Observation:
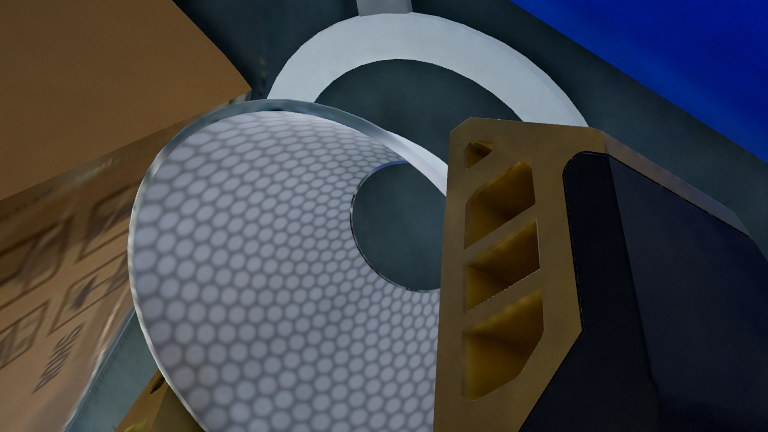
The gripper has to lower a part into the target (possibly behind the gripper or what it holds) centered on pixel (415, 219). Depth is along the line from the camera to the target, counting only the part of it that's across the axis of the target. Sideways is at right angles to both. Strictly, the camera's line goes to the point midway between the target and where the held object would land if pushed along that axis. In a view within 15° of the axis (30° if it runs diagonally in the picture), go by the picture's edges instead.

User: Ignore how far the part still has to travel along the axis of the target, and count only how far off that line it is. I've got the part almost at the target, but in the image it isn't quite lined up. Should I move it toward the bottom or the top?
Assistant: top

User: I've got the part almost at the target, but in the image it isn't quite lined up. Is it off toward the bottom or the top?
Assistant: bottom

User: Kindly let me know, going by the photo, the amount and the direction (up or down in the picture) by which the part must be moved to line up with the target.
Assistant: Up, 1.0 mm

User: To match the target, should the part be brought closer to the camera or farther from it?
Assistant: Farther

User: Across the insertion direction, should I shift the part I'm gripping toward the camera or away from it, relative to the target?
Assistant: I should shift it away from the camera.

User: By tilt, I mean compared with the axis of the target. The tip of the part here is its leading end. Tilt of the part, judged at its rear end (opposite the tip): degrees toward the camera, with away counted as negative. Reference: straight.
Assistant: 9.4°
